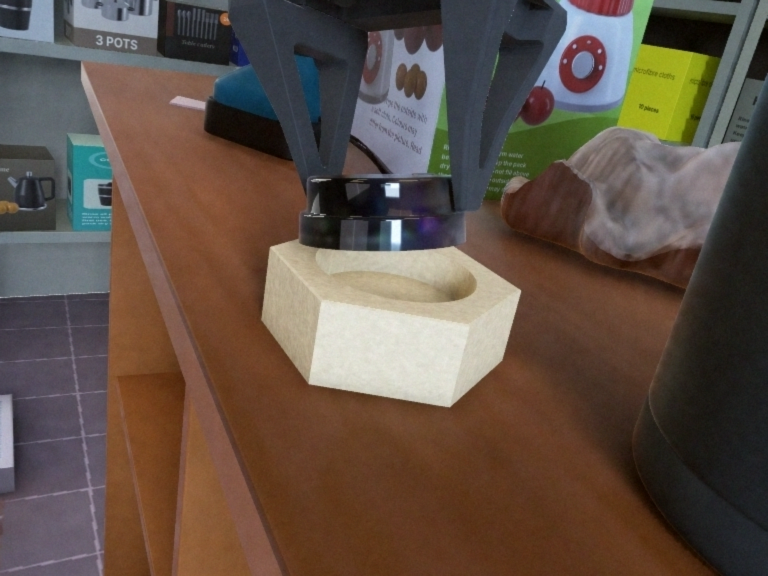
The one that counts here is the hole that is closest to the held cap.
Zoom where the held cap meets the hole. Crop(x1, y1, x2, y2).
crop(200, 60, 540, 400)
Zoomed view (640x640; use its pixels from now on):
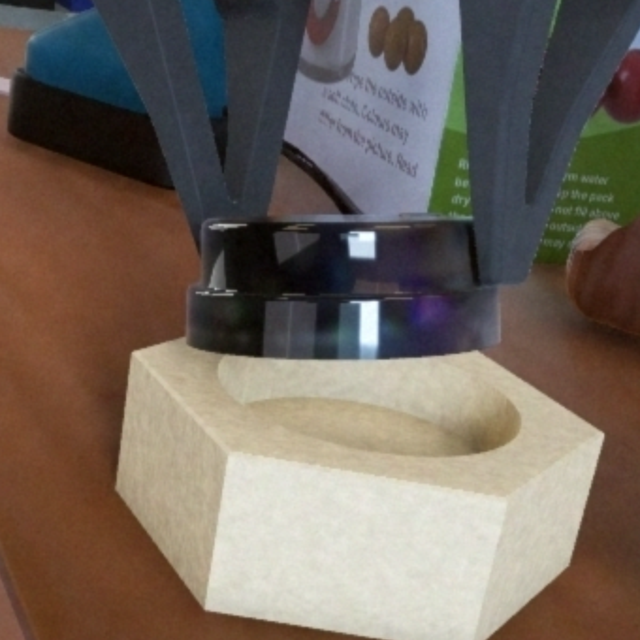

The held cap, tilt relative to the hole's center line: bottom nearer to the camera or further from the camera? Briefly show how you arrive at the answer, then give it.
If it were straight, the held cap would be seen about 72° from end-on
It's seen about 83° from end-on
Its back end leans 83 - 72 = 11° further from the camera, so its bottom points nearer to the camera
Final answer: Nearer

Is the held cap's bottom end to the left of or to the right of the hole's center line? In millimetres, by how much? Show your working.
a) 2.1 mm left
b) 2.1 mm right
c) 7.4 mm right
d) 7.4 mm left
Bottom at (343,338), hole at (370,391)
Gap along the axis ≈ 12.6 mm
Pushed straight in, it lands at (332,397)
Its miss has a component of 36.2 px to the left
Scale that way ≈ 4.87 px/mm
Offset = 36.2 / 4.87 = 7.4 mm
Final answer: d

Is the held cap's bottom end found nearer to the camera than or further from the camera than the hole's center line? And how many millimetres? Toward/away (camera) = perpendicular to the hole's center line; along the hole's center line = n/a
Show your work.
Bottom at (343,338), hole at (370,391)
Gap along the axis ≈ 12.6 mm
Pushed straight in, it lands at (332,397)
Its miss has a component of 13.0 px nearer to the camera
Scale that way ≈ 1.69 px/mm
Offset = 13.0 / 1.69 = 7.7 mm
Final answer: Nearer, 7.7 mm

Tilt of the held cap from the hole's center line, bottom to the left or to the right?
Right

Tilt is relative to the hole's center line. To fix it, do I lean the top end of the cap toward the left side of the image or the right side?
Right side
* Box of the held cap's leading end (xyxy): [185, 321, 500, 360]
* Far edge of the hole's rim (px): (377,344)
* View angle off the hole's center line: 70°
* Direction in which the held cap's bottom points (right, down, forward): [0.00, 0.98, 0.19]
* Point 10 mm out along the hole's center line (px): (379,346)
